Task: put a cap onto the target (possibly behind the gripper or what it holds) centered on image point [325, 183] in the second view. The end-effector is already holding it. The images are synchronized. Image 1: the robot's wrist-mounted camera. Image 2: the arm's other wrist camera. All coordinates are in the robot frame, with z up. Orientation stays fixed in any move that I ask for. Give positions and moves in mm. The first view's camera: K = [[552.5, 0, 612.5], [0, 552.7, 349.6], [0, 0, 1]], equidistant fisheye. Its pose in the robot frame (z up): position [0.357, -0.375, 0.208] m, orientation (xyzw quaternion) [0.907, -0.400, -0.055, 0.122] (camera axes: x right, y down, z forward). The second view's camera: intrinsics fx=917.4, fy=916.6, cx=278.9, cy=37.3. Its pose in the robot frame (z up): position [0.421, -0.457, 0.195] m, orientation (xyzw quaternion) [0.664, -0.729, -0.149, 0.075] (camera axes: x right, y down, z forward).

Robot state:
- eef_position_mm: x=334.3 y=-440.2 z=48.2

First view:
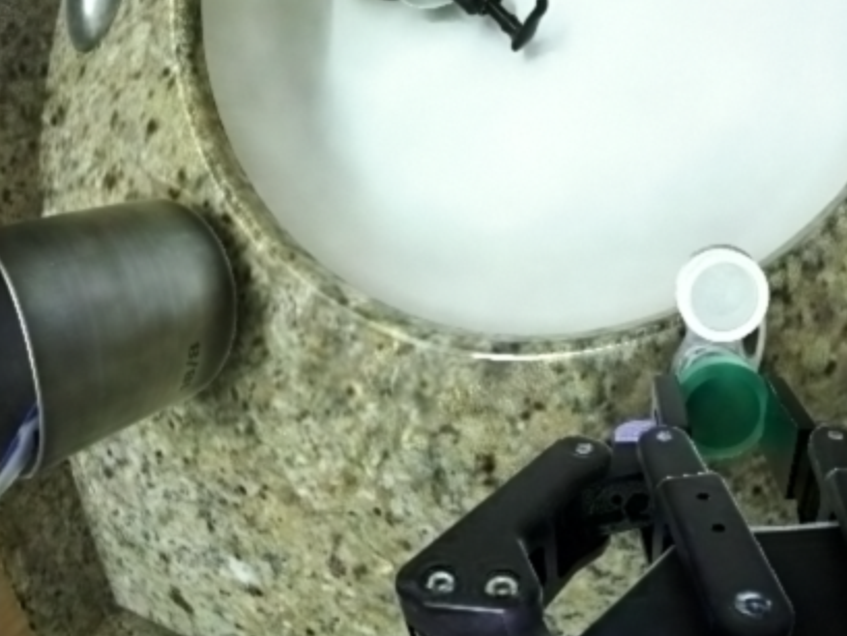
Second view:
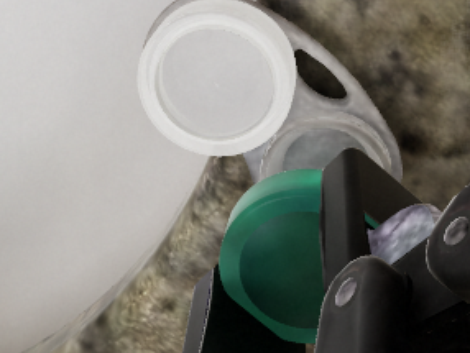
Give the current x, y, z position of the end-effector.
x=334.3 y=-440.2 z=48.2
